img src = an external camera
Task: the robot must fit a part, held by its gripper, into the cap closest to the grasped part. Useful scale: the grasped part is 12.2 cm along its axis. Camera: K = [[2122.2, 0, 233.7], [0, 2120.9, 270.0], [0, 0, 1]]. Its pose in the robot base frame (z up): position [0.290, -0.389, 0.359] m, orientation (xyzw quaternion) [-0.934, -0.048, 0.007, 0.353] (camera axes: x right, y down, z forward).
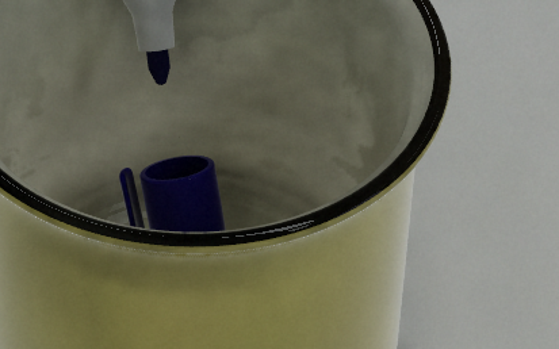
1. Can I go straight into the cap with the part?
No. Tilt the part's rear end 2.9° left and 6.5° closer to the camera, pivoting on its leading end. Move the part 5.2 mm farther from the camera. Then slide it straight in.
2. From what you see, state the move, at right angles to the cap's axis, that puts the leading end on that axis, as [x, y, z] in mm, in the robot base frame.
[-0.8, 4.6, -2.5]
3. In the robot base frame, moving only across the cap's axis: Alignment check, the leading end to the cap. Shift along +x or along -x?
-x
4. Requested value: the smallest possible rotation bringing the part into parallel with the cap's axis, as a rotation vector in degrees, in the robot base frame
[7, -1, 2]
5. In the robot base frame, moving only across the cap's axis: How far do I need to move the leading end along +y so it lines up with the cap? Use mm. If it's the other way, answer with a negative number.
4.6
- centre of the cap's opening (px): (176, 168)
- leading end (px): (161, 85)
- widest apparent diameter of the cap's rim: 64 px
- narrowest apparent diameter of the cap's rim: 20 px
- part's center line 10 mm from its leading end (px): (155, 35)
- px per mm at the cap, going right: 4.9
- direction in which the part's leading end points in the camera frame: [0.12, 0.96, 0.25]
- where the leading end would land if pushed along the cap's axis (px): (178, 176)
